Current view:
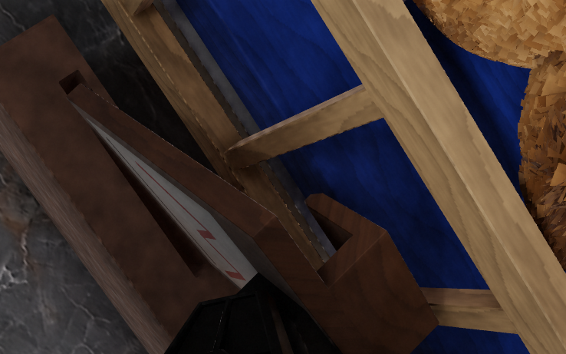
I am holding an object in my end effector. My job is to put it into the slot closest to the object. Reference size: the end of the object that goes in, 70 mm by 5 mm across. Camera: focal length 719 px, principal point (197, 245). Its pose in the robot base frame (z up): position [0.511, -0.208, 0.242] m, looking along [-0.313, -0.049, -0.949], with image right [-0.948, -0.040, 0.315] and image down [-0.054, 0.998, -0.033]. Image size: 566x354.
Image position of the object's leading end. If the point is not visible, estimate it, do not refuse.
(153, 183)

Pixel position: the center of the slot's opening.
(138, 176)

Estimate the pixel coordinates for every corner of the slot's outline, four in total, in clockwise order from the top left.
(58, 81), (77, 69), (213, 264), (196, 278)

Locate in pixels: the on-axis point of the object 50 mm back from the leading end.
(253, 264)

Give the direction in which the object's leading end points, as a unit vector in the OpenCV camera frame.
[-0.48, -0.41, 0.78]

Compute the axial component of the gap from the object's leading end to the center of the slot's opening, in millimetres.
26.5 mm

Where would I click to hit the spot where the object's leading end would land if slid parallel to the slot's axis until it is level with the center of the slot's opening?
(130, 193)

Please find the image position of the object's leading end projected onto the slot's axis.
(161, 163)

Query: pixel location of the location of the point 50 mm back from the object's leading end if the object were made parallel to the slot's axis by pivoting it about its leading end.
(216, 155)

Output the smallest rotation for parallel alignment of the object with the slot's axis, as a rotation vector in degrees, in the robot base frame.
[26, 14, 0]

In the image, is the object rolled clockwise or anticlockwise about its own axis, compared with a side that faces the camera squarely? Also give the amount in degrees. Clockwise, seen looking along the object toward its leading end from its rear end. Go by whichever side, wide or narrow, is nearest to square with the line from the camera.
Clockwise, 9.0 deg

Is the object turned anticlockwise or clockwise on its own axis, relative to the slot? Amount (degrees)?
Anticlockwise, 11.2 deg

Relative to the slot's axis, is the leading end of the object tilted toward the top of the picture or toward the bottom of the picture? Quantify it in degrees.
Up, 26.1 deg

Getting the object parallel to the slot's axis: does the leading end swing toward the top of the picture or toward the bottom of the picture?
Down

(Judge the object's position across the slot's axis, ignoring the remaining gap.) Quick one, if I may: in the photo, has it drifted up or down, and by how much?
Down, 5.5 mm

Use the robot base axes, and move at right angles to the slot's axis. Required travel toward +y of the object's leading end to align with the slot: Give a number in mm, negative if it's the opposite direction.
-5.6

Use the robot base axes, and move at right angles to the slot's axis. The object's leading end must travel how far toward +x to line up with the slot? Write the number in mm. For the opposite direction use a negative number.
-2.1
